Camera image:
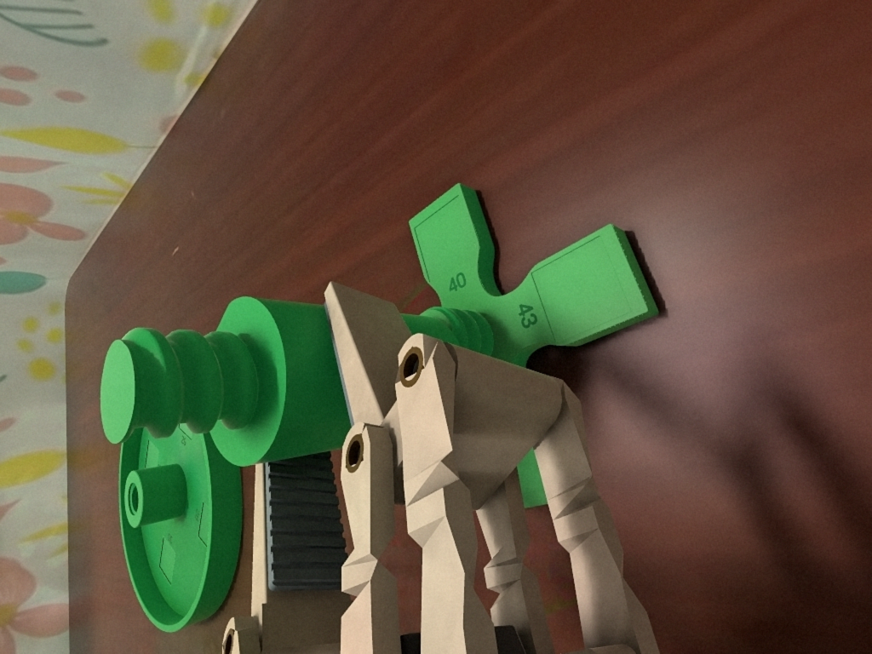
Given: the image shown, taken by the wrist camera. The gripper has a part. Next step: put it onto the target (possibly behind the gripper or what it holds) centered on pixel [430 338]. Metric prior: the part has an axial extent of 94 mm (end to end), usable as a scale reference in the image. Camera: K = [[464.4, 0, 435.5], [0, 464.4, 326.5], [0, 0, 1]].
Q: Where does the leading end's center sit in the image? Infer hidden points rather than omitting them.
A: (419, 373)
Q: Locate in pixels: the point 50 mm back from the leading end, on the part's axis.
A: (298, 378)
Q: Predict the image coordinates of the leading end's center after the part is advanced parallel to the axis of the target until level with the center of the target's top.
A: (424, 373)
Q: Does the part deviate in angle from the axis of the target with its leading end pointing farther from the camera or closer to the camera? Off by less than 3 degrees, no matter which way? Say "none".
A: none
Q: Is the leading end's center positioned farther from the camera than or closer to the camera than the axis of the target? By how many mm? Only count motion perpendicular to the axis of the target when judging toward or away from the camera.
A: Farther, 2.6 mm
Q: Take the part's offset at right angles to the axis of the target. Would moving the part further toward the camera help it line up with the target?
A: Yes
